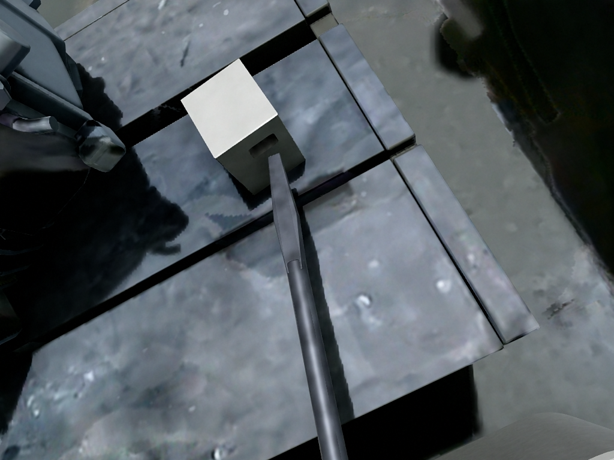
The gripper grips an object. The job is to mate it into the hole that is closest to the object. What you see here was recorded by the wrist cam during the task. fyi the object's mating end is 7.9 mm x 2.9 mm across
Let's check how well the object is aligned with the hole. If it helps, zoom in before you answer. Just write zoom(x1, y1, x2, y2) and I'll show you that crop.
zoom(220, 120, 320, 220)
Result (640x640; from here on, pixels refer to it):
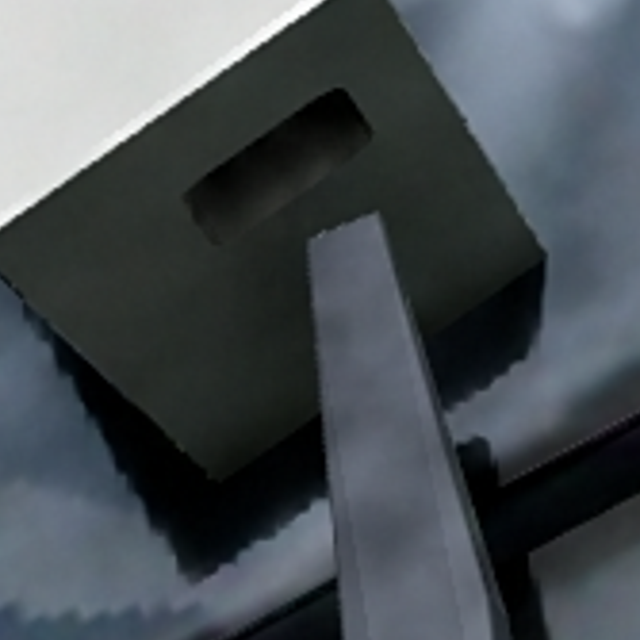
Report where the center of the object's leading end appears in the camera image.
(344, 227)
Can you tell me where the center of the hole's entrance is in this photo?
(277, 168)
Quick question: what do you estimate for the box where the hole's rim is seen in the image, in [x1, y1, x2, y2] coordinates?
[172, 81, 379, 251]
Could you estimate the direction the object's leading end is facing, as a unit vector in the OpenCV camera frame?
[-0.19, -0.84, 0.50]
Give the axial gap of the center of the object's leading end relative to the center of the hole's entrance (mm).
4 mm
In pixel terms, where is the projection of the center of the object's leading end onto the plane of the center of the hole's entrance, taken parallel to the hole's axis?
(312, 180)
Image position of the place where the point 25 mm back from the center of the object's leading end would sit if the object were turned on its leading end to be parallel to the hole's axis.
(546, 534)
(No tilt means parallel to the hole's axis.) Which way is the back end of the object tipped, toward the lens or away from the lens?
Toward the lens
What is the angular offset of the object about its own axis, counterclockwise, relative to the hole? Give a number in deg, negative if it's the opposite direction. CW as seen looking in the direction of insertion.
1
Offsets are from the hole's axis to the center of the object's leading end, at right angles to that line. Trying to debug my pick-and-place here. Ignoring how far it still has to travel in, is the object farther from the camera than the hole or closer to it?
Farther
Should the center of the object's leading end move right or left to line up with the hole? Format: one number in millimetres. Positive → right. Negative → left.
-1
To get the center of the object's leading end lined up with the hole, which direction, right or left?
left
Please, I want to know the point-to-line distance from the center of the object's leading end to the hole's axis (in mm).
3 mm
